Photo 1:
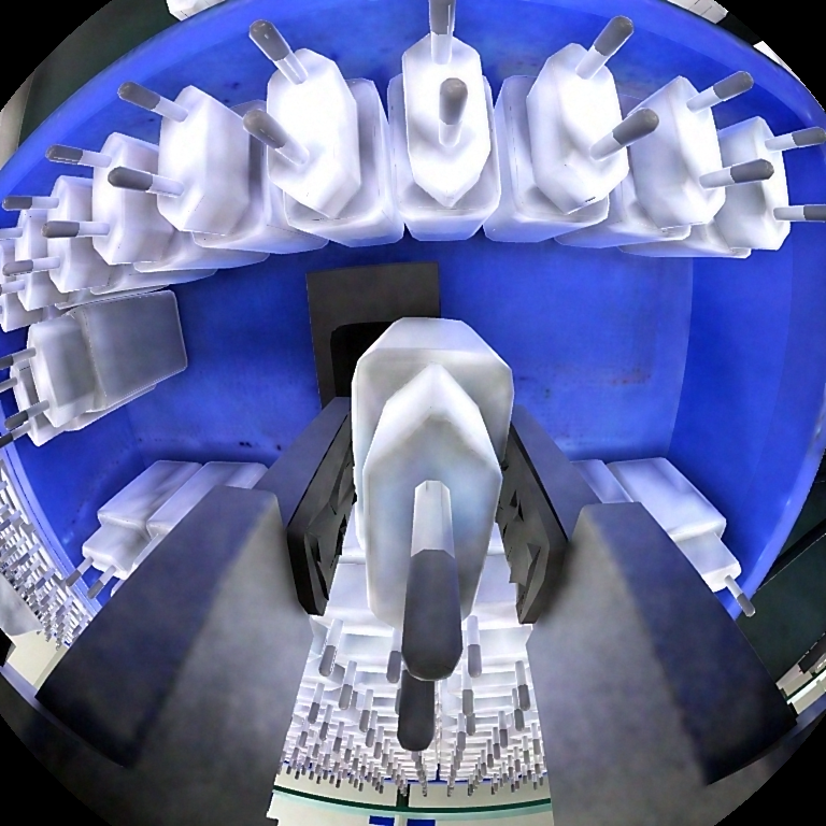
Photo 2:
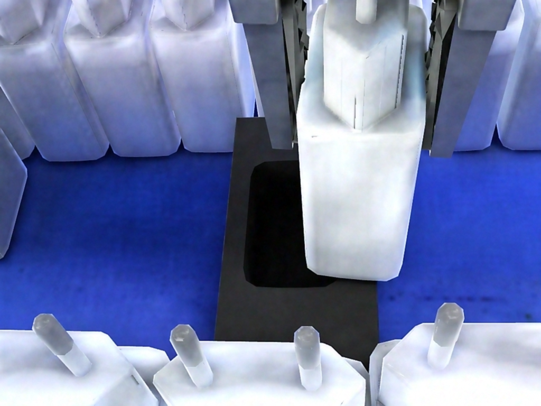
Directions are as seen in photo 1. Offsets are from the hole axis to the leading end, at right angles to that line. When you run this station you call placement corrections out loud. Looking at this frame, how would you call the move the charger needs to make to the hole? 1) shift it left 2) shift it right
1
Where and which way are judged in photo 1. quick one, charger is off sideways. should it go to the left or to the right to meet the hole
to the left
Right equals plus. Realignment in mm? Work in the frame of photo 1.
-15.7 mm
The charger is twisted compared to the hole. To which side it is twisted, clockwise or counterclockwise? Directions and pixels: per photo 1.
Clockwise
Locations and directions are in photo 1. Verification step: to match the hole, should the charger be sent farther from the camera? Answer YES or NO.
YES
